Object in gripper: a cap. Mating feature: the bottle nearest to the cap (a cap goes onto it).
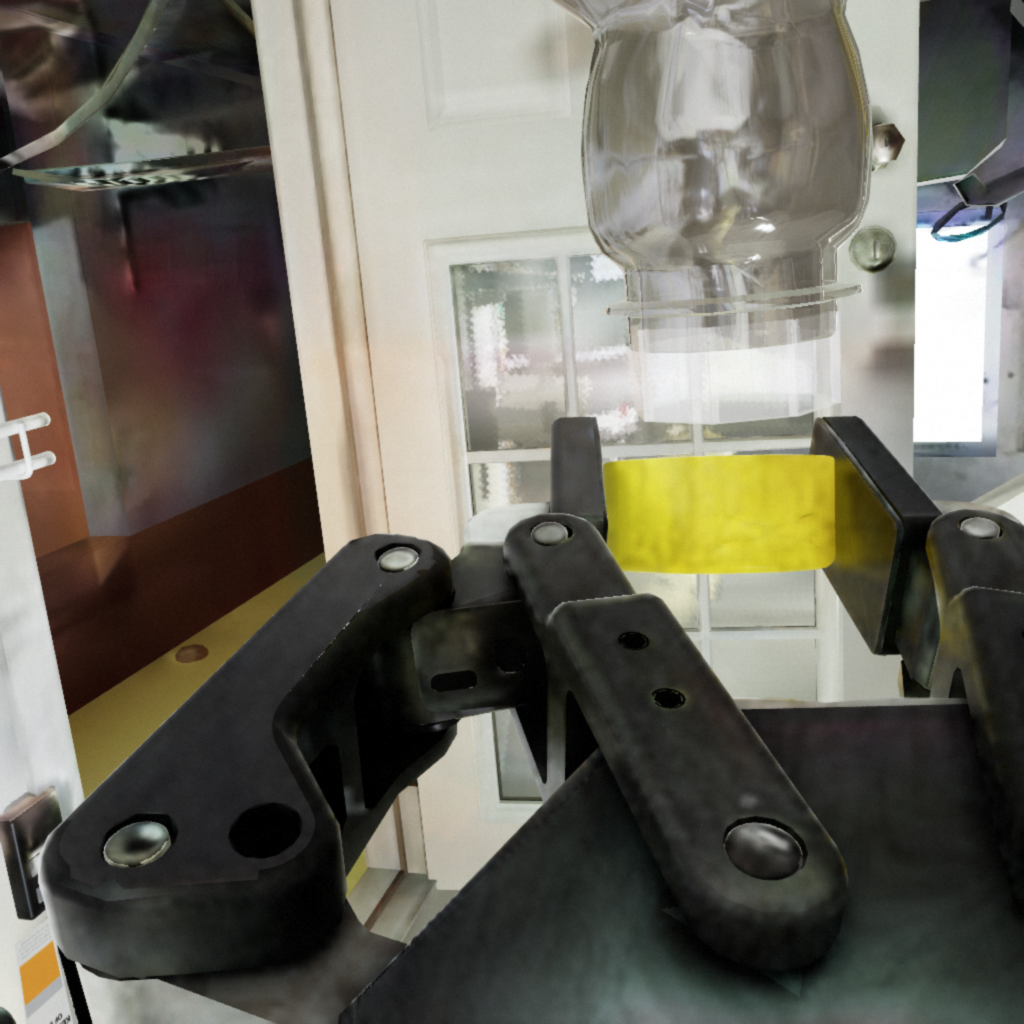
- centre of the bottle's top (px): [734, 407]
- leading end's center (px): [716, 460]
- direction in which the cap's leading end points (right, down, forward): [-0.02, -1.00, -0.01]
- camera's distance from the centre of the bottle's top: 15.2 cm
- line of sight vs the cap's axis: 88 deg
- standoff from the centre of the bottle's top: 8.9 mm
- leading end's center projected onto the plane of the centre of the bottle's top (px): [713, 402]

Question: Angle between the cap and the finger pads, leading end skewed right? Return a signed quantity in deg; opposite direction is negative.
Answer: -1

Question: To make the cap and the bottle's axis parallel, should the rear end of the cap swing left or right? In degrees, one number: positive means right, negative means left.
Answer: 1

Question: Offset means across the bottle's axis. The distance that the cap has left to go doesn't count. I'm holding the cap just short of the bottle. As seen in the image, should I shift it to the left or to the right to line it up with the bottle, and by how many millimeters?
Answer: To the right, 2.9 mm

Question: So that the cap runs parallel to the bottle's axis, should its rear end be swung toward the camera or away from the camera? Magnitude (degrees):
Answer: away, 14 deg

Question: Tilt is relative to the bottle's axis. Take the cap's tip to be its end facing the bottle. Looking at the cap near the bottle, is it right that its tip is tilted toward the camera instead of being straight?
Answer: No

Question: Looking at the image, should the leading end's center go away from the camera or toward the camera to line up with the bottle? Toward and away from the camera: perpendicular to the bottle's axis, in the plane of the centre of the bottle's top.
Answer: toward

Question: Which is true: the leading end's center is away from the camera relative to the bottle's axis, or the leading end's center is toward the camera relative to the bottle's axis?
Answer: away
